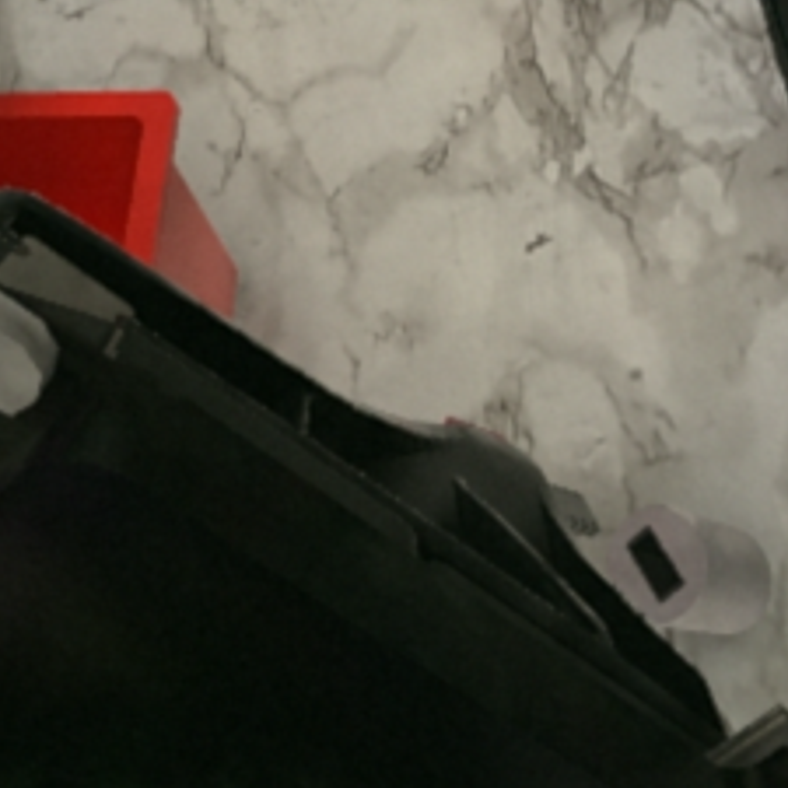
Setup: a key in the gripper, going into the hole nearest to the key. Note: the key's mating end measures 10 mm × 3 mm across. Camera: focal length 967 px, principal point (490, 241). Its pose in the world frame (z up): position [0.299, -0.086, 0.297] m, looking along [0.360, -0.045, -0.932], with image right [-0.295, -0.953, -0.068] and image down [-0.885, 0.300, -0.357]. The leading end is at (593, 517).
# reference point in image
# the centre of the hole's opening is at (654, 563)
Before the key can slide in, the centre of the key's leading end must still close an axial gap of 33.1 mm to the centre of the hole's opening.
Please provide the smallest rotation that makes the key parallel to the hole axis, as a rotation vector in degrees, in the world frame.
[-1, 0, 0]

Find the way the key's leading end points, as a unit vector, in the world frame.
[-0.22, -0.49, -0.84]

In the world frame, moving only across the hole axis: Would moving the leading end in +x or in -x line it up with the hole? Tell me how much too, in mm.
-x, 5.1 mm

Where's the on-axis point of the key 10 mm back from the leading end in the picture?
(568, 510)

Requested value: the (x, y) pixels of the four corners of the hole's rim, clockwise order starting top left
(628, 547), (649, 529), (681, 580), (659, 598)

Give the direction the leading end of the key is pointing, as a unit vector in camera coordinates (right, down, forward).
[0.59, 0.35, 0.73]

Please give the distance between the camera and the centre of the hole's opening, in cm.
24.7 cm

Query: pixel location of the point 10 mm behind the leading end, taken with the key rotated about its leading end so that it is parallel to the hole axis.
(567, 510)

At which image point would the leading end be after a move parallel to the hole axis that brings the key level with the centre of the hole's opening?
(666, 536)
